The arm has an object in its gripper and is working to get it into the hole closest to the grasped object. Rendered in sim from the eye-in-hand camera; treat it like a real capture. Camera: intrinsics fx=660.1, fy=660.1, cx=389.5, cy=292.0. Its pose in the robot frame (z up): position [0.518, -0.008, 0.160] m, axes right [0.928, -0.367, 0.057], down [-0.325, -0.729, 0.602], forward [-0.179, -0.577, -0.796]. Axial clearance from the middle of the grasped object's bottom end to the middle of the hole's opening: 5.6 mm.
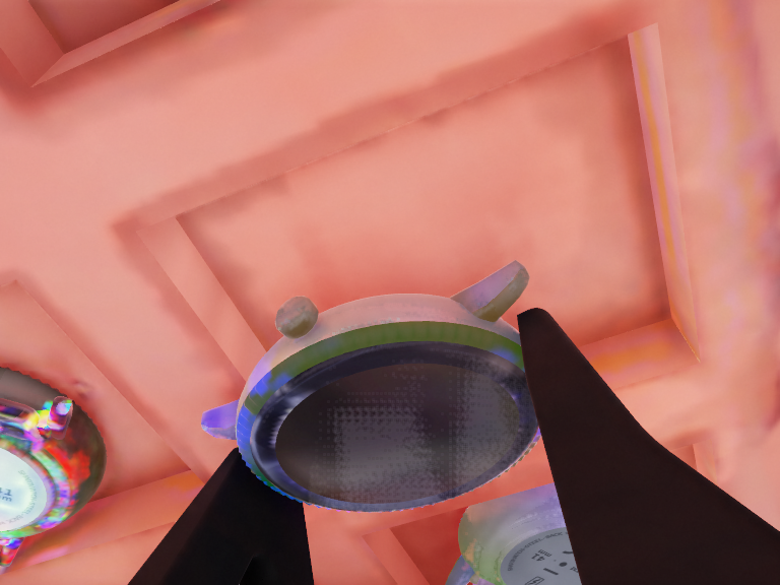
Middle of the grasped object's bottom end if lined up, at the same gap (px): [452, 327]
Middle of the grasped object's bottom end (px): [389, 377]
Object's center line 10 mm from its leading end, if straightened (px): [393, 429]
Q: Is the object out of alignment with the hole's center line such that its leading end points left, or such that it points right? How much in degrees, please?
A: 2.7° left
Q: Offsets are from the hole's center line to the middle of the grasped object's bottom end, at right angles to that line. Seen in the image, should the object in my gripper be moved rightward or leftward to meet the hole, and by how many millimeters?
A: Rightward, 9.8 mm
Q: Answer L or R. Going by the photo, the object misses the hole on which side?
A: L
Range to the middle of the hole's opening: 9.6 cm
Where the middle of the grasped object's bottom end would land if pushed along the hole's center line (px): [387, 351]
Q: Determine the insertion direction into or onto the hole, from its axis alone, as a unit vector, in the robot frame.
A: [0.00, 0.00, -1.00]
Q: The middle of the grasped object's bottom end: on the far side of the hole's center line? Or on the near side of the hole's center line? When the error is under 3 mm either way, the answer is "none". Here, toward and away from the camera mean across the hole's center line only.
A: Far side
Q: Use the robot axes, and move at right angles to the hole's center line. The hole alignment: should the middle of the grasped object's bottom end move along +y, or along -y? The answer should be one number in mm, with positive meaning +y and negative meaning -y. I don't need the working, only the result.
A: 5.2
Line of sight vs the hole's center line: 38.8°
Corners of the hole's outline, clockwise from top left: [128, 230], [658, 19], [704, 360], [317, 478]
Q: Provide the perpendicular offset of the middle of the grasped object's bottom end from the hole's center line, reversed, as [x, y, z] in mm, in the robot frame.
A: [11.5, 5.2, 0.0]
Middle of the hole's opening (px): [447, 302]
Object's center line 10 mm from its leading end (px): [398, 435]
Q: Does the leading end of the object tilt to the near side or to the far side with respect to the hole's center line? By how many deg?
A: 7.7° to the near side
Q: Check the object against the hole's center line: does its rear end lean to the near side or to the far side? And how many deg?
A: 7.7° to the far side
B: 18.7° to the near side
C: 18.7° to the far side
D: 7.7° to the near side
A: A
